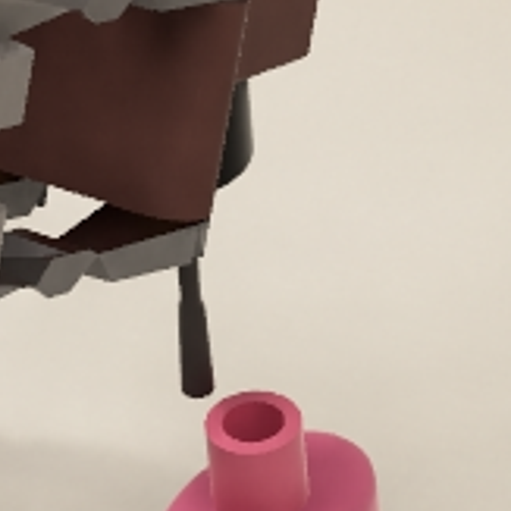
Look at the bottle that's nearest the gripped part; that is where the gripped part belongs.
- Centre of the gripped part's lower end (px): (198,387)
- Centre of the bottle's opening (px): (253,422)
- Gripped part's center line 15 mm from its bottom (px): (189,284)
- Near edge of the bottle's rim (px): (255,442)
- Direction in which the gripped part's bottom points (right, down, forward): [0.08, 0.79, 0.61]
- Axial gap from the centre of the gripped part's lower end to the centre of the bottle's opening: 0.8 mm
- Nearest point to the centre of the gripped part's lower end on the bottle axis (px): (252,416)
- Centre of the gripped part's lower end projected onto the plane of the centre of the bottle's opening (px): (198,393)
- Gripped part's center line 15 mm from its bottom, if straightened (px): (187,285)
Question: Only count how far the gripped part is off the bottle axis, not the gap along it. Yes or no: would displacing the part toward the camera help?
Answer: Yes
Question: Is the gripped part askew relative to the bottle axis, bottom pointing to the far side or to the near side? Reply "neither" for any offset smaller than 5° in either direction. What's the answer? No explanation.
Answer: neither
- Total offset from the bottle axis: 8.4 mm
